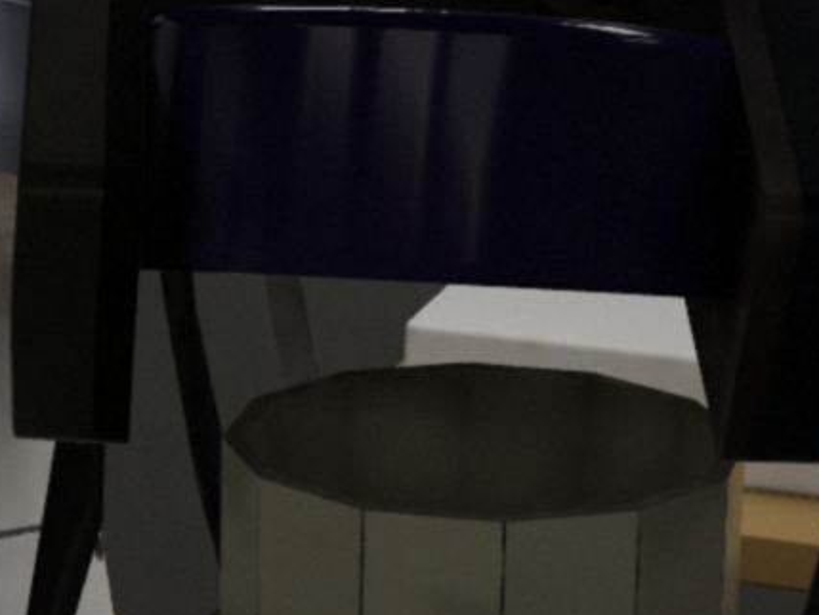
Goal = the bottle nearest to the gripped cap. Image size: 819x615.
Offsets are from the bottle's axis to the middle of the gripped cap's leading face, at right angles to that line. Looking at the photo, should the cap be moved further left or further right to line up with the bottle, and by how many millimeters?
Further right, 5 mm

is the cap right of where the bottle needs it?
no

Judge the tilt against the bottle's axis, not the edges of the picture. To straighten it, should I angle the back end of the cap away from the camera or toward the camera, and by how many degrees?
Toward the camera, 15.3 degrees

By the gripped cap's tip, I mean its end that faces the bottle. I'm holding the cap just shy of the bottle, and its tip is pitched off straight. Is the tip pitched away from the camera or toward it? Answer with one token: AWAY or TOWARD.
TOWARD

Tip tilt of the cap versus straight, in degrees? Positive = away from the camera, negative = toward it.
-15.3°

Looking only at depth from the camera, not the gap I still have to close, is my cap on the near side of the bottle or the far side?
It's on the near side.

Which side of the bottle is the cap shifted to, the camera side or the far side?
The camera side, 4 mm.
